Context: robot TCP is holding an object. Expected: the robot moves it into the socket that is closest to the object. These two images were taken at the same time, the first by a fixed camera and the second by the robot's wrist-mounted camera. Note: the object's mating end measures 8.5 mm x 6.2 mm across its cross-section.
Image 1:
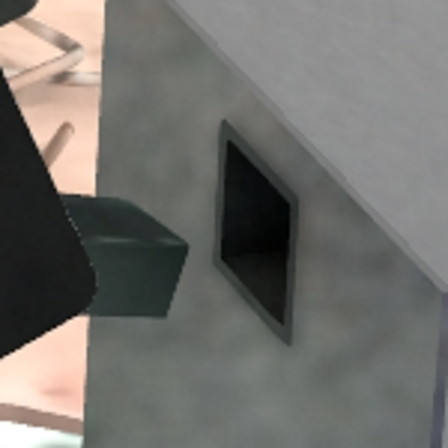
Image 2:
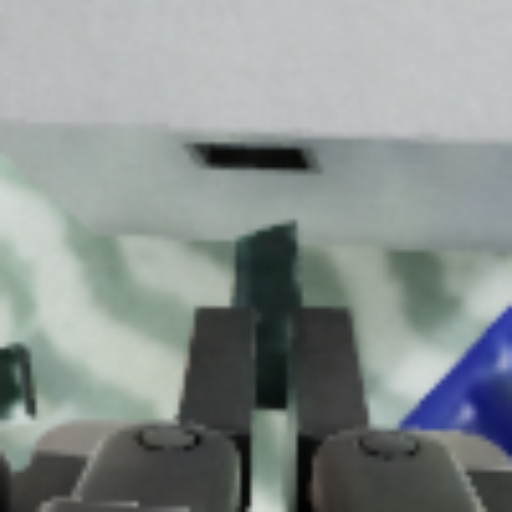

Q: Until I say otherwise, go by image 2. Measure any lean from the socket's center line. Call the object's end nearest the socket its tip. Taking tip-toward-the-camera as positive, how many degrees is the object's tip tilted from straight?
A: -13.9 degrees
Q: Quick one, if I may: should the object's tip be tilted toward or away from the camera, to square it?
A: Toward
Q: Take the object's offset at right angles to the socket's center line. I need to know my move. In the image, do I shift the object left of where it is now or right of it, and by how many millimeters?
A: Left of it, 3.6 mm
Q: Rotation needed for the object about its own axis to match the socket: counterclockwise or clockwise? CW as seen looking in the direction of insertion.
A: Counterclockwise
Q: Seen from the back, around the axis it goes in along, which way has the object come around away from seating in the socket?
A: Clockwise
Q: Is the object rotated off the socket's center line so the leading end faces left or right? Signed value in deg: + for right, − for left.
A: 0.8
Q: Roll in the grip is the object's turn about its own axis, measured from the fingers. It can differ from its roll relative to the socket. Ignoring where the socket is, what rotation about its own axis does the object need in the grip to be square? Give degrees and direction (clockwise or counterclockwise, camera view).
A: 3.8° clockwise
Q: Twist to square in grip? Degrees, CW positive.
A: +3.8°
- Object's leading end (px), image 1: [168, 267]
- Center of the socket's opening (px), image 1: [255, 232]
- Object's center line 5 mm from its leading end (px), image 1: [108, 261]
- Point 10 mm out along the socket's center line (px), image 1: [129, 249]
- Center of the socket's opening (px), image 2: [252, 157]
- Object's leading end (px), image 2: [279, 230]
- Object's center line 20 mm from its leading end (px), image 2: [265, 396]
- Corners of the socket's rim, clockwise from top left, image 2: [192, 144], [302, 148], [310, 170], [206, 166]
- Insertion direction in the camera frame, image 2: [0.06, -0.97, 0.23]
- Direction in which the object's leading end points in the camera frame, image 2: [0.06, -0.89, 0.46]
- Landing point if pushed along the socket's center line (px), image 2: [284, 159]
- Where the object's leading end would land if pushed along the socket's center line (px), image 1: [274, 253]
